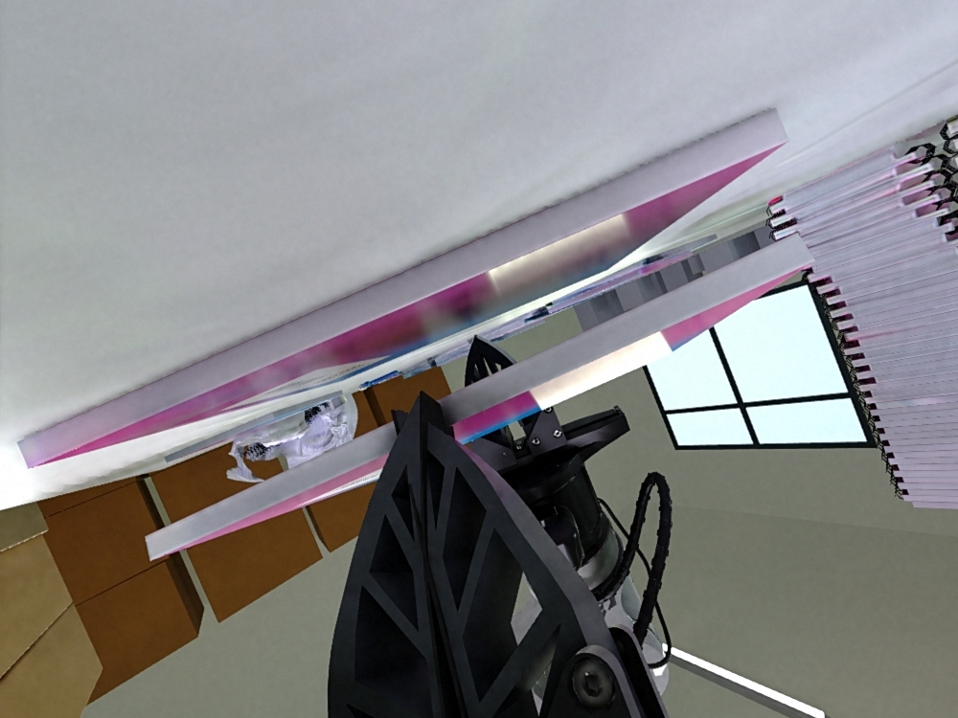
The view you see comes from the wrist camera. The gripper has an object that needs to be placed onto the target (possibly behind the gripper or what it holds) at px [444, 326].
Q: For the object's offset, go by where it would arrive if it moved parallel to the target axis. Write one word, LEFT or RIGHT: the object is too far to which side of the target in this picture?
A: RIGHT

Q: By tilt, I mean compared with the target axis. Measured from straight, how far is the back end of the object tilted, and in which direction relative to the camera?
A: 14°, toward the camera
